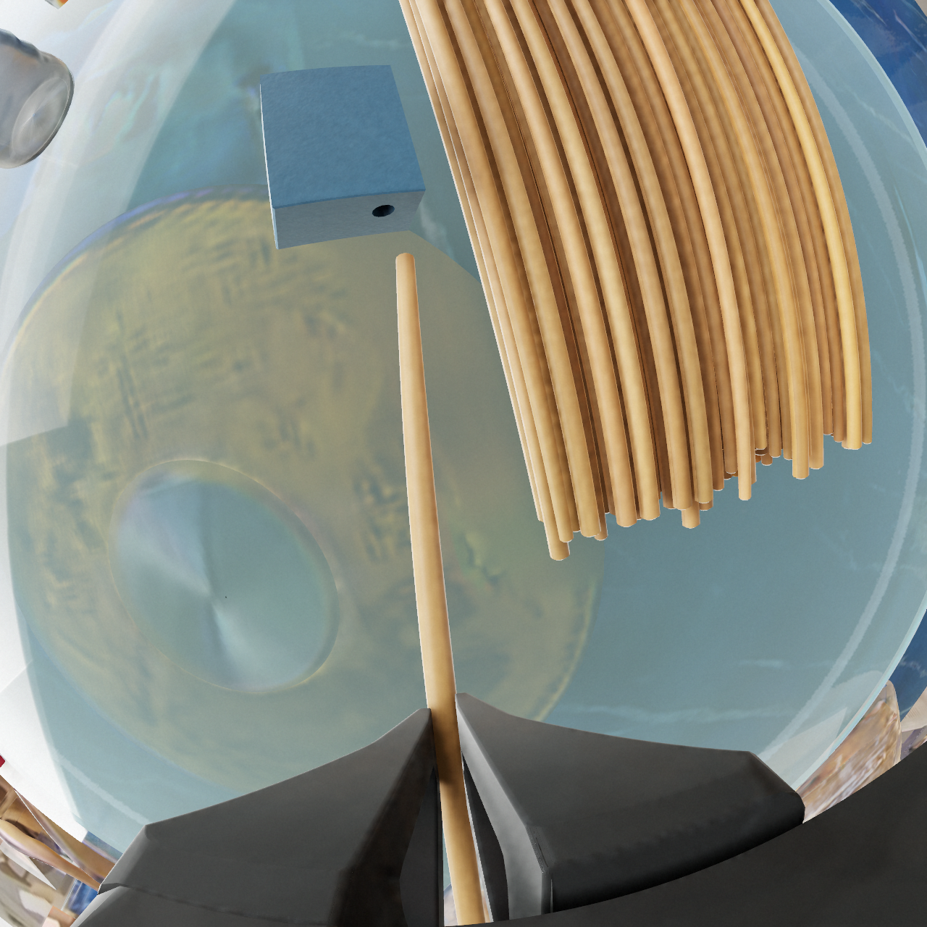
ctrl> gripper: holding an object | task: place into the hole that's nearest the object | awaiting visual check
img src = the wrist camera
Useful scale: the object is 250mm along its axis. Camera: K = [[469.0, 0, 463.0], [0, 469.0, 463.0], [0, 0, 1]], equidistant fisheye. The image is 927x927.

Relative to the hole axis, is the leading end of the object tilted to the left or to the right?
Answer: Right
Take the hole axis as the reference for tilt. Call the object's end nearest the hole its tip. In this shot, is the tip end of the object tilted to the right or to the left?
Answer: It's tilted to the right.
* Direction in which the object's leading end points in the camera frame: [-0.10, -0.96, 0.26]
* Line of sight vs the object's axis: 49°
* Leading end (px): (404,257)
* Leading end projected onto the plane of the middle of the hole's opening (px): (394,214)
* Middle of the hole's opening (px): (383,210)
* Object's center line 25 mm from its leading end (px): (409,330)
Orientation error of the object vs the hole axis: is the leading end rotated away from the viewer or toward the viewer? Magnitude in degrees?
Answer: 17° away
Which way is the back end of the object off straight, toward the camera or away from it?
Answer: Toward the camera, by 17°.
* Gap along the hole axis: 15 mm
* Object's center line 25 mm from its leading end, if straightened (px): (425,338)
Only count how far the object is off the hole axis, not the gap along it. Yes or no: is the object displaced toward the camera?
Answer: No
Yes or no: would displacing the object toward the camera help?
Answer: Yes
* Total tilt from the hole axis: 19°
